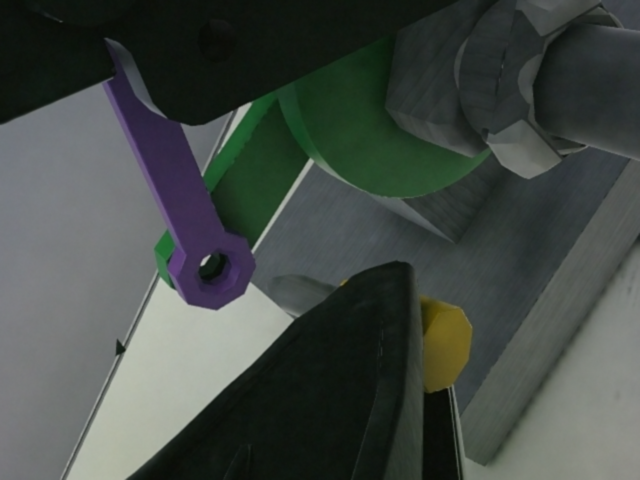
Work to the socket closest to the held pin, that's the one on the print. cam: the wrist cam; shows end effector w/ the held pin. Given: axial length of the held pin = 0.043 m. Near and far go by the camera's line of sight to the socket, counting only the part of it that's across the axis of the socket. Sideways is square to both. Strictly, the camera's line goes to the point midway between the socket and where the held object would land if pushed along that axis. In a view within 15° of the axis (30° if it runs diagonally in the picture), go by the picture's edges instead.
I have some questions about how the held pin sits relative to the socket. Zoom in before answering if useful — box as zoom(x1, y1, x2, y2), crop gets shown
zoom(160, 160, 340, 340)
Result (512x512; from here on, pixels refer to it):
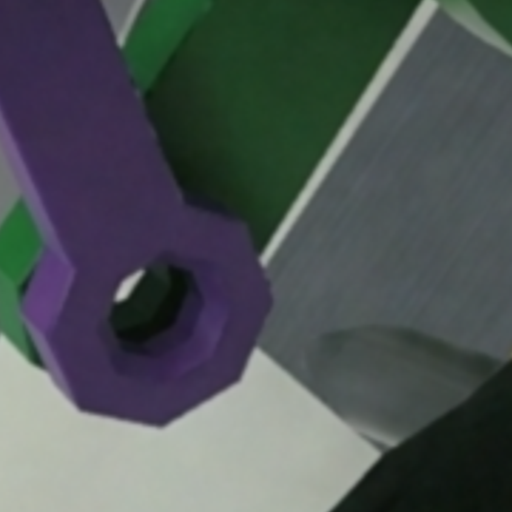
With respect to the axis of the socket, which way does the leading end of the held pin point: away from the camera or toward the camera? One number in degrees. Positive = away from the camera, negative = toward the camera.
-3
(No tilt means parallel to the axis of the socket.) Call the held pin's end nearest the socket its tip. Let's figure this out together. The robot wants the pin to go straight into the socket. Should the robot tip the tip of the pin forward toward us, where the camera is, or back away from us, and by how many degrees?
Back away from us, 3 degrees.
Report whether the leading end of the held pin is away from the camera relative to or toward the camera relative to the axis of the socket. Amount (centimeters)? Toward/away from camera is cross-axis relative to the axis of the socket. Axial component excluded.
0.42 cm toward
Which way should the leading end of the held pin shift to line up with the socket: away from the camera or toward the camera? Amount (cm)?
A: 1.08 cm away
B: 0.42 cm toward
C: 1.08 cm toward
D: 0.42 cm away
D
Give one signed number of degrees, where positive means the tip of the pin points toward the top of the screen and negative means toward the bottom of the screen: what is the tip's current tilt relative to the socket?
-12
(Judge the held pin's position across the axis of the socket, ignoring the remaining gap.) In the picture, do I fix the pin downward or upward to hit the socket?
Fix it downward in the picture.
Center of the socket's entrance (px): (164, 317)
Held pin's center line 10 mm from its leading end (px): (412, 390)
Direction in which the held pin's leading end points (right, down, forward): [-0.67, -0.20, 0.72]
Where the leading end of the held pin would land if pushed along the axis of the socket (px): (169, 239)
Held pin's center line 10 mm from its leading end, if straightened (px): (389, 411)
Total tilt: 12 degrees
